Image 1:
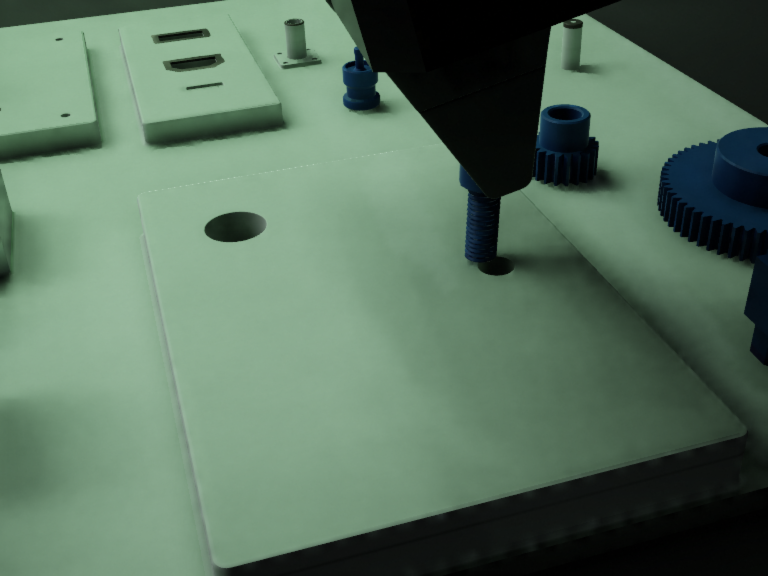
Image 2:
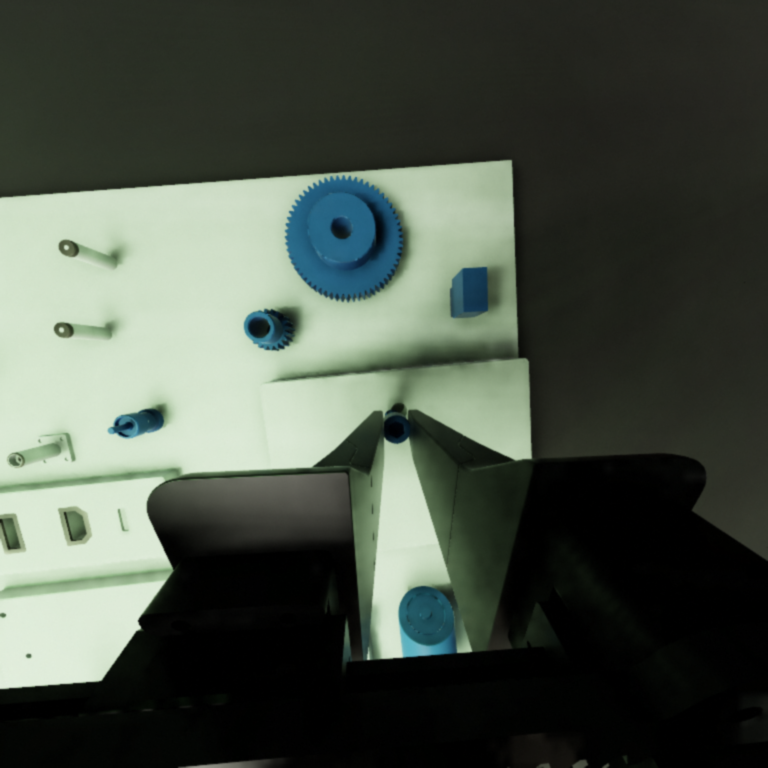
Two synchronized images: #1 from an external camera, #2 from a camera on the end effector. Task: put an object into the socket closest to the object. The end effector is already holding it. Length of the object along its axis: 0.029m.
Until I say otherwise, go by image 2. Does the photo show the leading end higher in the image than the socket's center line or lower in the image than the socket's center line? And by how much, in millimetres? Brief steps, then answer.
Leading end at (391, 416), socket at (399, 410)
Gap along the axis ≈ 1.1 mm
Pushed straight in, it lands at (391, 416)
Its miss has a component of 5.0 px toward the bottom of the picture
Scale that way ≈ 1.75 px/mm
Offset = 5.0 / 1.75 = 2.9 mm
Answer: 2.9 mm lower

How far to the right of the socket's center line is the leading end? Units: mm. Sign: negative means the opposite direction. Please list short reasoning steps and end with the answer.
Leading end at (391, 416), socket at (399, 410)
Gap along the axis ≈ 1.1 mm
Pushed straight in, it lands at (391, 416)
Its miss has a component of 7.5 px left
Scale that way ≈ 1.78 px/mm
Offset = 7.5 / 1.78 = 4.2 mm
Answer: -4.2

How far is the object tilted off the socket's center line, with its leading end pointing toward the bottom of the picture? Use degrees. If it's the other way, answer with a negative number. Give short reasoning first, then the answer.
Leading end at (391, 416)
20 mm back along its center line: (394, 425)
If it were straight, that would be at (394, 426)
The difference has a component of 1.3 px toward the top of the picture
At about 2.08 px/mm, that's 1.3 / 2.08 = 0.6 mm
Its back end leans asin(0.6 / 20) = 2° that way, so its leading end points toward the bottom of the picture
Answer: 2
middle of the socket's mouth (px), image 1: (496, 265)
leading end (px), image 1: (480, 254)
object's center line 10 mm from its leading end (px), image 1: (482, 220)
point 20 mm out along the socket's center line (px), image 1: (498, 194)
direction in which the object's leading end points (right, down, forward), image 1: [0.00, 0.84, 0.54]
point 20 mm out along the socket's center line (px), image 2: (403, 420)
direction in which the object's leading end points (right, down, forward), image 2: [-0.03, -0.07, 1.00]
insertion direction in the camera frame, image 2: [-0.03, -0.10, 0.99]
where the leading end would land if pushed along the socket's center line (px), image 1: (480, 258)

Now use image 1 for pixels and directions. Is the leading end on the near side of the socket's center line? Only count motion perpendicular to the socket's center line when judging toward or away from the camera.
no

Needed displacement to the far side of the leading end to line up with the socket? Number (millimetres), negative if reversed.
-3.2
